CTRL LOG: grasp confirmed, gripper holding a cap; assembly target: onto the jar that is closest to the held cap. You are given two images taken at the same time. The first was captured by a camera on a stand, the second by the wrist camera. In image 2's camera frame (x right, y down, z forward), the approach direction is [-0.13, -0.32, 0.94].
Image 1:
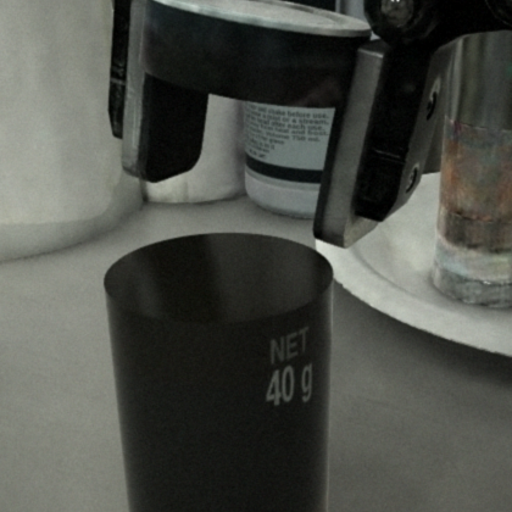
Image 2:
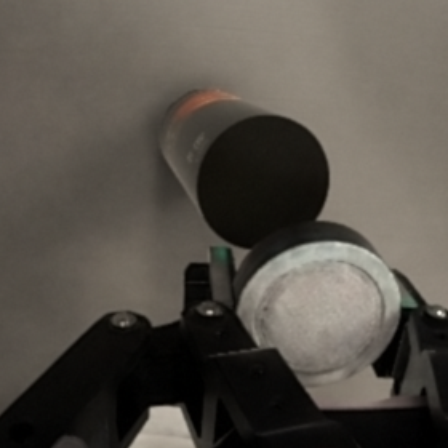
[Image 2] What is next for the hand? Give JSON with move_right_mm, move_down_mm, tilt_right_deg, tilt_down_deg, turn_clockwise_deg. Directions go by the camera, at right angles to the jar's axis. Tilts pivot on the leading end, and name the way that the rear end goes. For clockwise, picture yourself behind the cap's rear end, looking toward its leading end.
{"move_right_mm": -4.2, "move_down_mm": -21.1, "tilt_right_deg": 9, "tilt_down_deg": -5, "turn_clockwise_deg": 0}

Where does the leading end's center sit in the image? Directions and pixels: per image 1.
x=249, y=79

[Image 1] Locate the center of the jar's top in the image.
x=218, y=271

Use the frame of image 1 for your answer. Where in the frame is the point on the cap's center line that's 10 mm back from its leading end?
x=257, y=22

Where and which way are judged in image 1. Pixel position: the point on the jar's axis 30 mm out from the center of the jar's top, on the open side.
x=211, y=99

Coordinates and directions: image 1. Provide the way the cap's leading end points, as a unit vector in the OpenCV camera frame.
[-0.16, 0.89, 0.42]

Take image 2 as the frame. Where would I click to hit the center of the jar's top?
x=265, y=184

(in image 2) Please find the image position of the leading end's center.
x=310, y=294

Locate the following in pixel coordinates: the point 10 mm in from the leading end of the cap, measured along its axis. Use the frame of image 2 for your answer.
x=317, y=315

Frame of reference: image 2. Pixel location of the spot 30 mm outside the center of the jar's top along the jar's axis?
x=302, y=215

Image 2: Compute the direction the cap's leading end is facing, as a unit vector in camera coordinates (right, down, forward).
[0.03, -0.40, 0.92]

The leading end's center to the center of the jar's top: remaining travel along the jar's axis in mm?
29 mm

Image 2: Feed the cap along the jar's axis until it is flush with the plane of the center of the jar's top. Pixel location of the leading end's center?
x=275, y=253

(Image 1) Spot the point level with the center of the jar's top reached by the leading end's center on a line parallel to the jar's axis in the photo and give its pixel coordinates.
x=252, y=230

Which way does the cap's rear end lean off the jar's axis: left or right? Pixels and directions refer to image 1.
Right

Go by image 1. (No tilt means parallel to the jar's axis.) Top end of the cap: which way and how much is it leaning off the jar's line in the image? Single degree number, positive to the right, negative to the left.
10°

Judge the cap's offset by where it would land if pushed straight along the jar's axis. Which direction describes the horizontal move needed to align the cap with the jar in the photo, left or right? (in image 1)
Left

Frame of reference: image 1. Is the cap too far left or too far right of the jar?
right
